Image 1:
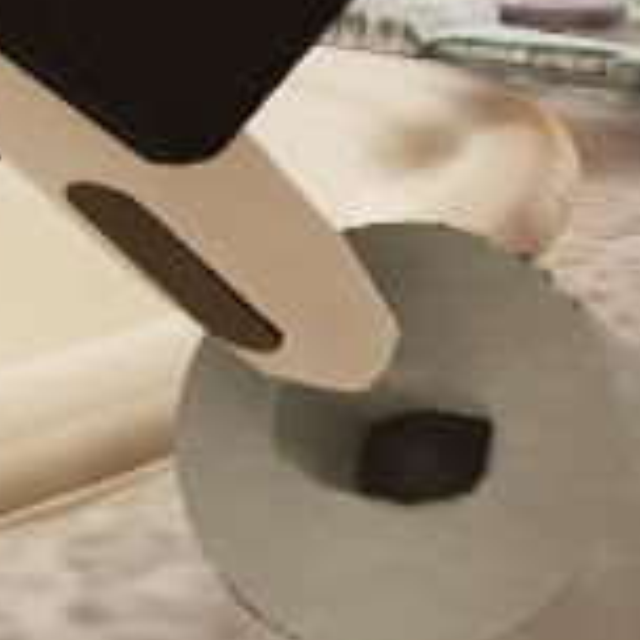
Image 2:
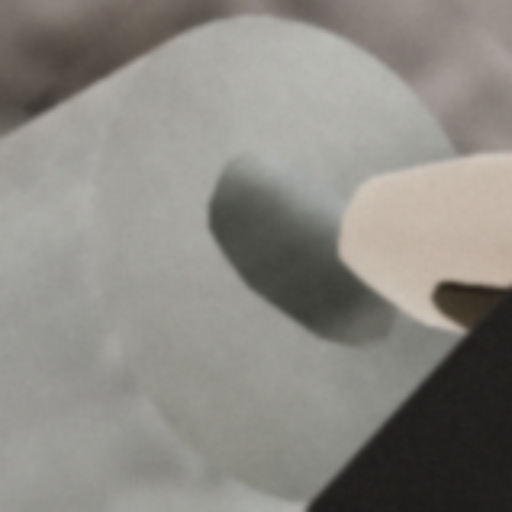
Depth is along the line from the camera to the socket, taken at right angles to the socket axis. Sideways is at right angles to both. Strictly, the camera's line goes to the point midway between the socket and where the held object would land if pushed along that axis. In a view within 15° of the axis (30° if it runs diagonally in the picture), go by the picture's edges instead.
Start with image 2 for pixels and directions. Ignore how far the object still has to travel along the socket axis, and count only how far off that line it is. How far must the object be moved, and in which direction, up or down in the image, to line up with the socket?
1.2 mm up

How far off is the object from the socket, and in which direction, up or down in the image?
1.2 mm down

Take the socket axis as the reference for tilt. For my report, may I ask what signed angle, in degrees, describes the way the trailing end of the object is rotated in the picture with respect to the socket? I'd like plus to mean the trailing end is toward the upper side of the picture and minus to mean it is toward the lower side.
-15°

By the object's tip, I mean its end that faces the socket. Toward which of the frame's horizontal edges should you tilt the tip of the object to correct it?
Toward the bottom edge

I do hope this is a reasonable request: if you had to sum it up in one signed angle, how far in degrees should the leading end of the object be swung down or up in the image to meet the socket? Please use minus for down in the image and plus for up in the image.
-15°

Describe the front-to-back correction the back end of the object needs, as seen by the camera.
Leaning away from the camera

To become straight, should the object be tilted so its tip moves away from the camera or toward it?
It should be tilted so its tip moves toward the camera.

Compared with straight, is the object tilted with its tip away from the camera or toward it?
It's tilted with its tip away from the camera.

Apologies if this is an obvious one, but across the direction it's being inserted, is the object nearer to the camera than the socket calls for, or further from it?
nearer

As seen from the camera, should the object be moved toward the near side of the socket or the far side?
far

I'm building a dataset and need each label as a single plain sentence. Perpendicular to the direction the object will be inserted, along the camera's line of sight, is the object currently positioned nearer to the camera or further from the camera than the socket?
It is positioned nearer to the camera.
